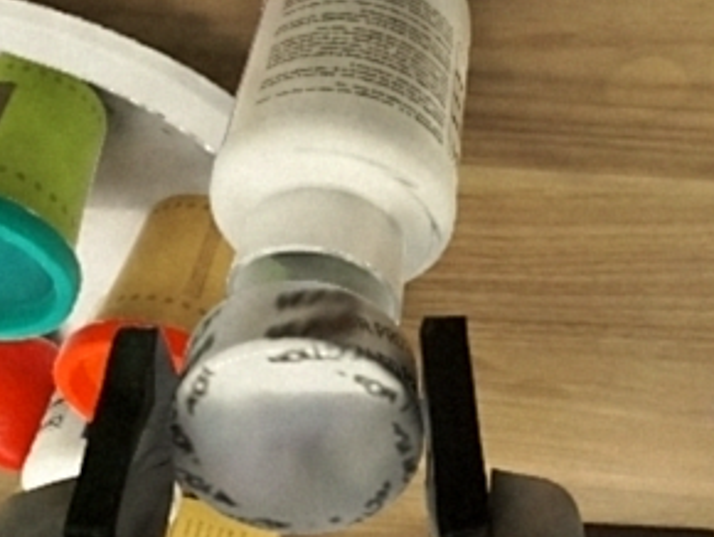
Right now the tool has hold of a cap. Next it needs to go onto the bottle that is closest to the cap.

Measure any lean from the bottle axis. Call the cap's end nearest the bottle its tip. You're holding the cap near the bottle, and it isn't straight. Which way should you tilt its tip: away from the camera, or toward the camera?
toward
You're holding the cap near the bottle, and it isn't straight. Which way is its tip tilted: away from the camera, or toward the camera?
away
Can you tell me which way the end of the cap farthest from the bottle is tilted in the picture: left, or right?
Right
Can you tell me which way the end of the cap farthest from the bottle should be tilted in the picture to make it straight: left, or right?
Left
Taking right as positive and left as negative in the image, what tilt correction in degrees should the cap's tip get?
3°
